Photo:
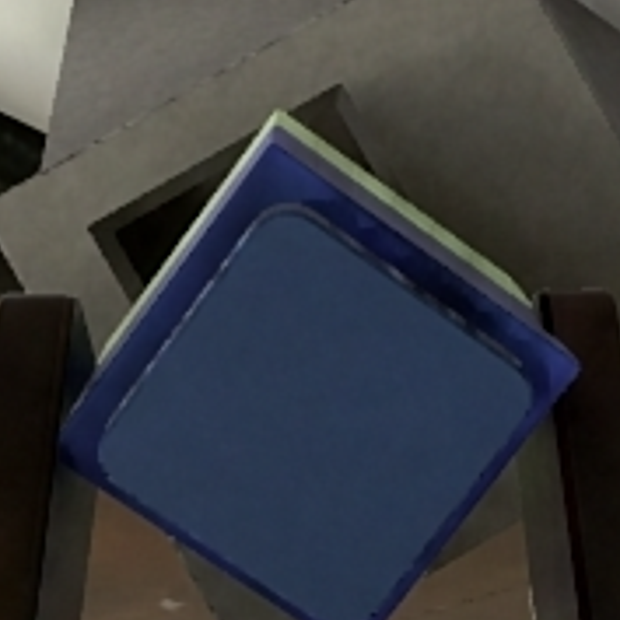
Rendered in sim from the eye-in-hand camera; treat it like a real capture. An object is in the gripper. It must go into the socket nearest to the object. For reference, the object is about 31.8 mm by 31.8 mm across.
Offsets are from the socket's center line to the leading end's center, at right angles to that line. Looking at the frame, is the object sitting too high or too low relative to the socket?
Too low

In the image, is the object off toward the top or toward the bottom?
Bottom

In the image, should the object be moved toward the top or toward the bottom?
Top

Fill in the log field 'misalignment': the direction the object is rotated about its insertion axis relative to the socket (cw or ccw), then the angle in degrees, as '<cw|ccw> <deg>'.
ccw 24

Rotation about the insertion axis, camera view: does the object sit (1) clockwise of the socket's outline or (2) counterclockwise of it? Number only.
2

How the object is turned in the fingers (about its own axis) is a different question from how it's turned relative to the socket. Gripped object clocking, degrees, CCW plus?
-36°

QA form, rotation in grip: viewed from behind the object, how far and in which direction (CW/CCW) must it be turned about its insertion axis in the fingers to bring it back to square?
36° CCW

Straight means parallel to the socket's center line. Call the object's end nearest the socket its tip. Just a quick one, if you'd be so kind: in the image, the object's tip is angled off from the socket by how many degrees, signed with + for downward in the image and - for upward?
-11°

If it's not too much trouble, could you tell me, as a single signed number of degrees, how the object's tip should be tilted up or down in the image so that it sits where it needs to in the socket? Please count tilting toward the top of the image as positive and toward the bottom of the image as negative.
-11°

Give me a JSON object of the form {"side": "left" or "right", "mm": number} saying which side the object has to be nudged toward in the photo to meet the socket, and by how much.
{"side": "left", "mm": 2.6}

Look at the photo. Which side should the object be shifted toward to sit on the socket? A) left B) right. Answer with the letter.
A

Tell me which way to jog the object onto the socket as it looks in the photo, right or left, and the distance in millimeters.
Left, 2.6 millimeters
